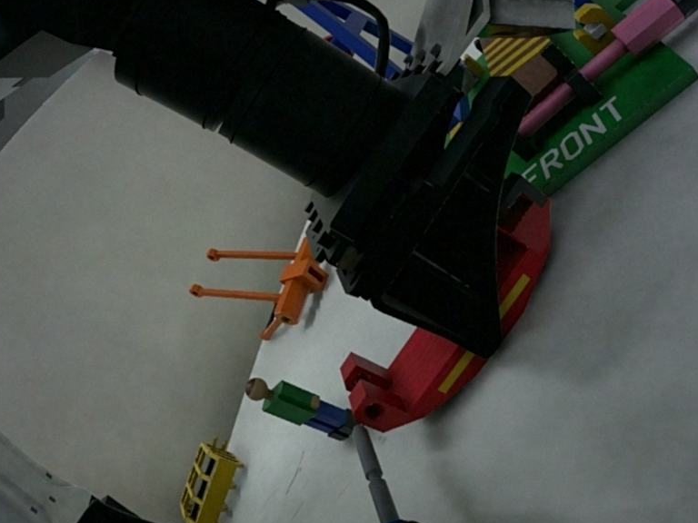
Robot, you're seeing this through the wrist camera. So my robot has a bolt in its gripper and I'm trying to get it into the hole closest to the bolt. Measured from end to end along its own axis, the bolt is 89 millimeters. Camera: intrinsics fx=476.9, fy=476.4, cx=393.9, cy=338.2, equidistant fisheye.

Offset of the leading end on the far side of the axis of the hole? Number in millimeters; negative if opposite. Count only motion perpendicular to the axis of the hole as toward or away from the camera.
5.7
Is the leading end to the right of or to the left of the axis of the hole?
left
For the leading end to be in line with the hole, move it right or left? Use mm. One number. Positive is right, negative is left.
10.0
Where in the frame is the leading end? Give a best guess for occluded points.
(358, 428)
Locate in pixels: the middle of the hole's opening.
(362, 381)
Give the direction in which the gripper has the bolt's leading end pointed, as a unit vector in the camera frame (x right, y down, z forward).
[-0.26, -0.45, 0.86]
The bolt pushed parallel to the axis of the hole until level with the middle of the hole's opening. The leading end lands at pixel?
(347, 395)
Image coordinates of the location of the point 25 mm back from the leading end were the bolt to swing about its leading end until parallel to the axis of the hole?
(369, 461)
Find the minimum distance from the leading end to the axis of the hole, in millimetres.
11.5 mm
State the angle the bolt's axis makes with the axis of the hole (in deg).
0°
